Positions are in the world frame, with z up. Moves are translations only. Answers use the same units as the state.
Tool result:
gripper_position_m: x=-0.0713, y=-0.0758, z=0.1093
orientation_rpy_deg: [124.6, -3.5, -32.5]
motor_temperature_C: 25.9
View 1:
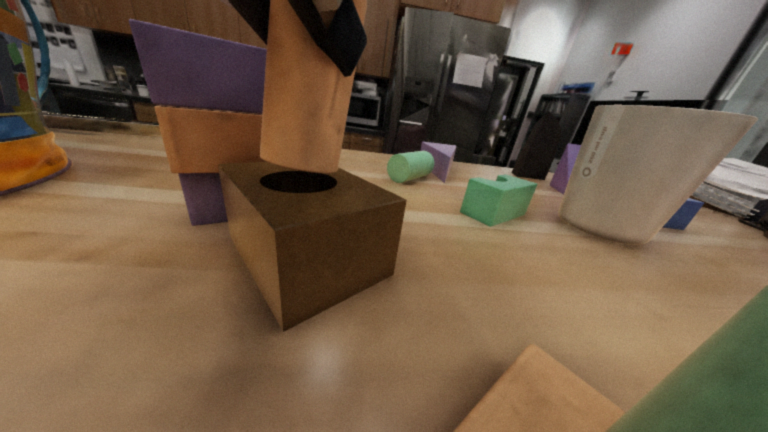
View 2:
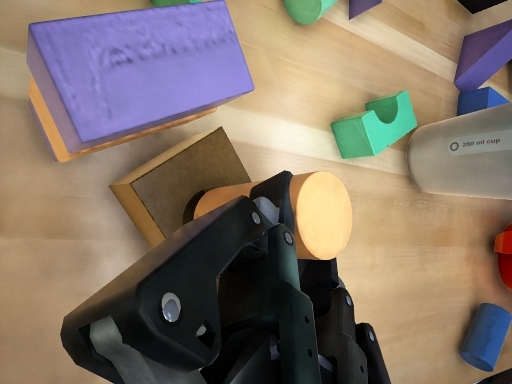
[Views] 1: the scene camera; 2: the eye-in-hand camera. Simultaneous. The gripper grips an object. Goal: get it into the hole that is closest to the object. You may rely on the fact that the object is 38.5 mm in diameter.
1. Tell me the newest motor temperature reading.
25.9 C
